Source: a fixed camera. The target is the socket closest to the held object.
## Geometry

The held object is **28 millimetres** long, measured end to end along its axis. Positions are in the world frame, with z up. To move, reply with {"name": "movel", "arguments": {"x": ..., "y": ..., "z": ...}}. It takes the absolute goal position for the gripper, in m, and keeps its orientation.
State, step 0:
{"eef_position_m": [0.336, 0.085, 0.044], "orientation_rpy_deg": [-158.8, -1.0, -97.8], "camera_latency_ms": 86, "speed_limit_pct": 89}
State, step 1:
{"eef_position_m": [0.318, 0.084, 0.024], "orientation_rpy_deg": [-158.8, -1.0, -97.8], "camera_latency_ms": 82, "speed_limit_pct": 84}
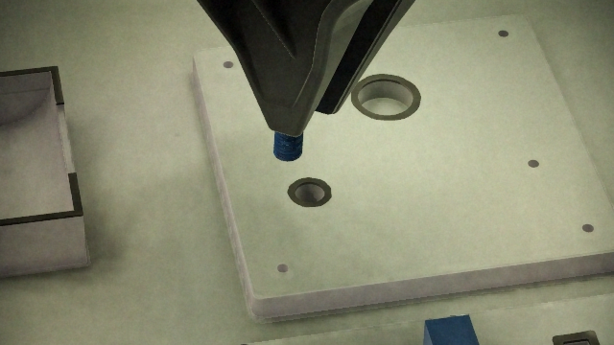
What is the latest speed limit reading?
84%

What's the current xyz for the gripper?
[0.318, 0.084, 0.024]

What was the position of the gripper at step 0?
[0.336, 0.085, 0.044]
